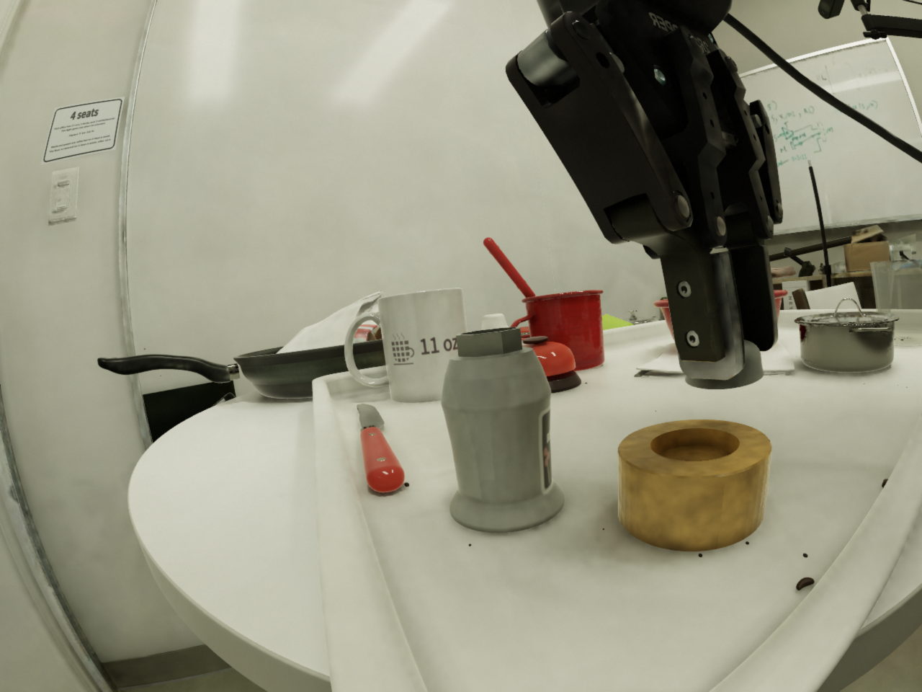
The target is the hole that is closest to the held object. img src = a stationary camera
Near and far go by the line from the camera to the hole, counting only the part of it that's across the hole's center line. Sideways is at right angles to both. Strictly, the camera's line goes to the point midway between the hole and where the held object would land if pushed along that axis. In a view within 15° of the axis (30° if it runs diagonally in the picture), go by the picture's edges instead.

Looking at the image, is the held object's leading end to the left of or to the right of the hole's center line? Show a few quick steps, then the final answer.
Leading end at [724, 375], hole at [694, 443]
Gap along the axis ≈ 18.7 mm
Pushed straight in, it lands at [724, 426]
Its miss has a component of 28.6 px to the right
Scale that way ≈ 2.74 px/mm
Offset = 28.6 / 2.74 = 10.4 mm
Answer: Right

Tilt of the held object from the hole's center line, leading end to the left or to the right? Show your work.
Leading end at [724, 375]
10 mm back along its center line: [722, 347]
If it were straight, that would be at [723, 347]
The difference has a component of 1.2 px to the left
At about 2.69 px/mm, that's 1.2 / 2.69 = 0.4 mm
Its top leans asin(0.4 / 10) = 2° that way, so its leading end points to the right
Answer: Right

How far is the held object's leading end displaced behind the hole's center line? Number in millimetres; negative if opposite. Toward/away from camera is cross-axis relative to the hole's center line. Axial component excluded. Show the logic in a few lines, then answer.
Leading end at [724, 375], hole at [694, 443]
Gap along the axis ≈ 18.7 mm
Pushed straight in, it lands at [724, 426]
Its miss has a component of 16.6 px away from the viewer
Scale that way ≈ 0.96 px/mm
Offset = 16.6 / 0.96 = 17.3 mm
Answer: 17.3

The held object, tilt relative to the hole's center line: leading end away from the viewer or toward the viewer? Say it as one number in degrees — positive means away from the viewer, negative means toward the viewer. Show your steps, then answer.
If it were straight, the held object would be seen about 78° from end-on
It's seen about 73° from end-on
Its top leans 78 - 73 = 5° toward the viewer, so its leading end points away from the viewer
Answer: 5

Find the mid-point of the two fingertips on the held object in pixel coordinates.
[732, 360]

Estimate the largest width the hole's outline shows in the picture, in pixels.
89

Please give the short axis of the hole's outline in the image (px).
33

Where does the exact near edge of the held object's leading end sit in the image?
[726, 389]

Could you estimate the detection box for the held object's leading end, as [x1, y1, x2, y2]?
[685, 363, 763, 389]

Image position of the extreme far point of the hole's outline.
[696, 428]

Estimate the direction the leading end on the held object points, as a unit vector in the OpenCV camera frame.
[0.21, 0.97, 0.13]

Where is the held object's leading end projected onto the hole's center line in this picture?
[695, 387]
